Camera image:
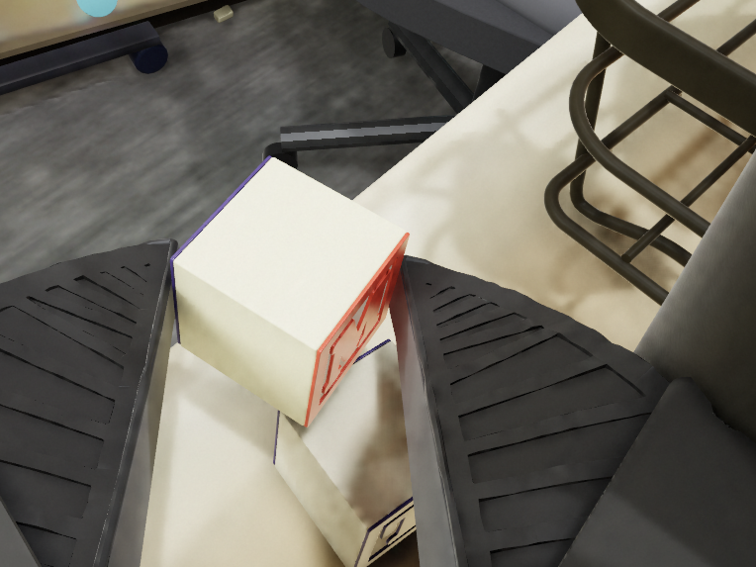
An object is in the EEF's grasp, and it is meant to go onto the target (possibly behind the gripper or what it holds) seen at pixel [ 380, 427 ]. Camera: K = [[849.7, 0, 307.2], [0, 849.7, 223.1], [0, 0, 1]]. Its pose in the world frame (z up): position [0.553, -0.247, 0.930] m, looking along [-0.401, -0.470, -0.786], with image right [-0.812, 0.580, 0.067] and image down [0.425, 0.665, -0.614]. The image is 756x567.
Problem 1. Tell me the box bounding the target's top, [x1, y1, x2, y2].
[276, 336, 485, 533]

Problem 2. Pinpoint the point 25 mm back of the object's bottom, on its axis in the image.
(291, 258)

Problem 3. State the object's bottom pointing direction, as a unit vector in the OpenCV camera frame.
[-0.08, 0.60, 0.80]

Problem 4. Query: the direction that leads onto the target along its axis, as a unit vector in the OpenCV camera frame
[-0.07, 0.61, 0.79]

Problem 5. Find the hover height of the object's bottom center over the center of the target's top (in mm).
11.8 mm

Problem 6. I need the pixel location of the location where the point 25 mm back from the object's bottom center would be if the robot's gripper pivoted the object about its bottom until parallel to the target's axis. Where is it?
(290, 256)

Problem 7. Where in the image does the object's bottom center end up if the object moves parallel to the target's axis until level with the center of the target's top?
(281, 360)

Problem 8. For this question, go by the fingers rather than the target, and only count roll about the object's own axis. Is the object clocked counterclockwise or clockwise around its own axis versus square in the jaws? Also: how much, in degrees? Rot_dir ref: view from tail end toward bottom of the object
Clockwise, 33°

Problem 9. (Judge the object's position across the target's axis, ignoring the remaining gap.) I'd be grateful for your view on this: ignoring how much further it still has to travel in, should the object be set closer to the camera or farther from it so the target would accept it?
closer

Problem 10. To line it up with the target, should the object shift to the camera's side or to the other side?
the camera's side

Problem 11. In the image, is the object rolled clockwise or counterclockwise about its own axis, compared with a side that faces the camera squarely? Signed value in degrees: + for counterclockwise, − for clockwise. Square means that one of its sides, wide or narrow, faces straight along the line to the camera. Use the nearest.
-29

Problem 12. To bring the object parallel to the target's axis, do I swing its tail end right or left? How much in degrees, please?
Left, 1°

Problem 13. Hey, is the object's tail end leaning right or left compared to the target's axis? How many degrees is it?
Right, 1°

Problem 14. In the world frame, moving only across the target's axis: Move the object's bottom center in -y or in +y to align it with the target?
+y

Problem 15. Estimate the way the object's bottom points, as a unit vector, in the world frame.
[0.00, -0.02, -1.00]

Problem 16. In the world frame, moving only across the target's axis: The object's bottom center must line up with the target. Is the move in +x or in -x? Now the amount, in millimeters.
-x, 7.9 mm

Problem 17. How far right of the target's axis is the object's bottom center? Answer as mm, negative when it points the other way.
-22.3

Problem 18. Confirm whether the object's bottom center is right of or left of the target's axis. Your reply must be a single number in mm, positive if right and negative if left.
-22.3

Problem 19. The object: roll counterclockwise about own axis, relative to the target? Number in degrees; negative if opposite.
21

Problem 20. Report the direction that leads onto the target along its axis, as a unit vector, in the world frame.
[0.00, 0.00, -1.00]

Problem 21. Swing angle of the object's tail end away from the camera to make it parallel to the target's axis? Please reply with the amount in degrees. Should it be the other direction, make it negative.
1

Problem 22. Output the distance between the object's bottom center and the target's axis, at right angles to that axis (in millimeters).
24.6 mm
